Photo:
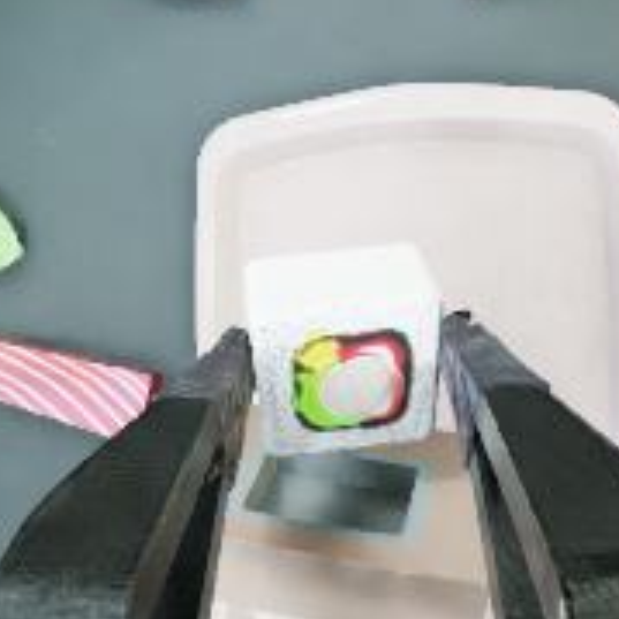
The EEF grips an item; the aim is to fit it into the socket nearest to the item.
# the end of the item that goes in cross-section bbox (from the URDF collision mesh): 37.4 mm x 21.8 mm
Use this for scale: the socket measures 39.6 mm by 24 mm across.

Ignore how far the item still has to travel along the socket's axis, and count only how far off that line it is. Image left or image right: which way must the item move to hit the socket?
Image left
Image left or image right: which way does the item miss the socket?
Image right
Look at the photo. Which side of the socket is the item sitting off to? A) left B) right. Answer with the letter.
B
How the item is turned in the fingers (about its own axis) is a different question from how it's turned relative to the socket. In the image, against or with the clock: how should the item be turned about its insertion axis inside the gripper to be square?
with the clock
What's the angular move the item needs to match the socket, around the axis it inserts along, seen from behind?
23 degrees clockwise
